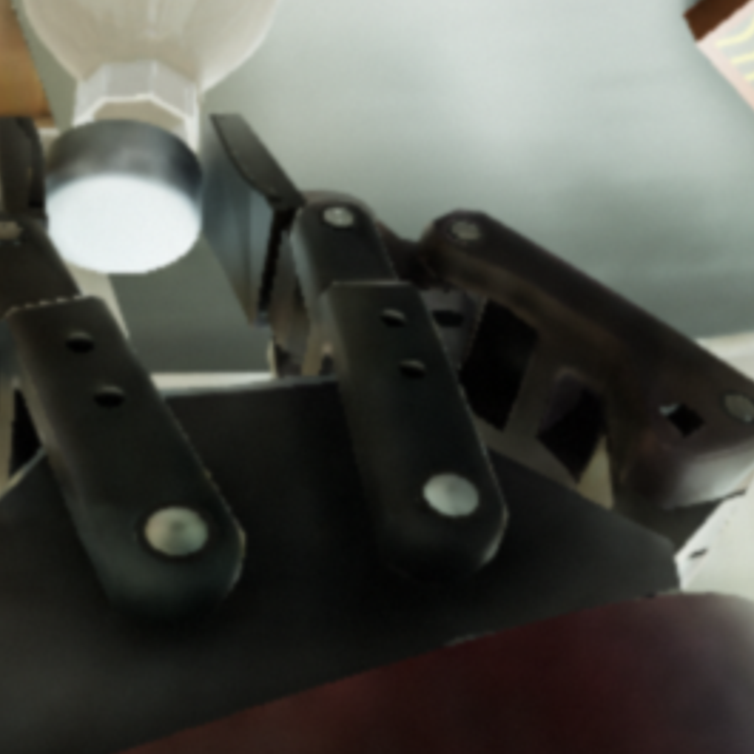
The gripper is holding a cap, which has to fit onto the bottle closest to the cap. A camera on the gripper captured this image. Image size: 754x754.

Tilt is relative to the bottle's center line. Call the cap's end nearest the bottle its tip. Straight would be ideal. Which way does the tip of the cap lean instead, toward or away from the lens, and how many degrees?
Away from the lens, 3°
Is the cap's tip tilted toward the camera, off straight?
No.
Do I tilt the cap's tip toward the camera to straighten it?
Yes.
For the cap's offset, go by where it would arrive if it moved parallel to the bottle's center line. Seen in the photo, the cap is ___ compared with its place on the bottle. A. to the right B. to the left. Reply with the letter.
B
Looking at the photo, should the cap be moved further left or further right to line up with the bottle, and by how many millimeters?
Further right, 2.1 mm
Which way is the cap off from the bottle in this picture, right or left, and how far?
Left, 2.1 mm
